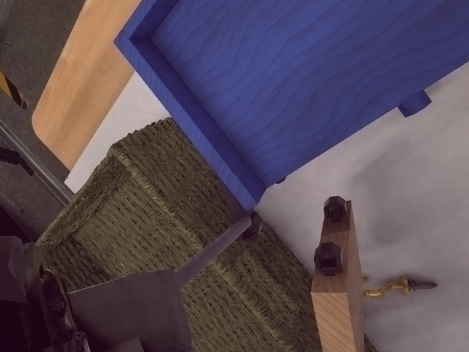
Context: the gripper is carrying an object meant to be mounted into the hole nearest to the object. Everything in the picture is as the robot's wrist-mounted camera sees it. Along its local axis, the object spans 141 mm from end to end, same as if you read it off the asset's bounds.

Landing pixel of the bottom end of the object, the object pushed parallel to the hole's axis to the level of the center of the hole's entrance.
(250, 217)
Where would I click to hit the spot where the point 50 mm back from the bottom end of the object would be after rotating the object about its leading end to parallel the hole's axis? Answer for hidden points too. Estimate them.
(220, 268)
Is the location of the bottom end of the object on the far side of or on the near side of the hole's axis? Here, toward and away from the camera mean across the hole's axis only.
near side
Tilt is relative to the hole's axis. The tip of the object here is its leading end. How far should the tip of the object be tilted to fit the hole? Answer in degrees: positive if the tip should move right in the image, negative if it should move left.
-8°
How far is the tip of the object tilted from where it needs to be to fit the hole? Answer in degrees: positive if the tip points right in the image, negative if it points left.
+8°
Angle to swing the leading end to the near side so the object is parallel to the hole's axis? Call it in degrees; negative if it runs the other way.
5
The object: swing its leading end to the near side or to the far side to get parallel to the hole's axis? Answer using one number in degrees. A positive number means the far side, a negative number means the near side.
-5
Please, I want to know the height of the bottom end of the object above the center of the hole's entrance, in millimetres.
3.2 mm
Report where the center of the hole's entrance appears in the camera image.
(245, 230)
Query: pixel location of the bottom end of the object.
(248, 219)
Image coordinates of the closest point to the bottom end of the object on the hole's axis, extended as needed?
(244, 233)
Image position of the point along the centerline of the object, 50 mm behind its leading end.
(210, 252)
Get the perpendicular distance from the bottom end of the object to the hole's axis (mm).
9.1 mm
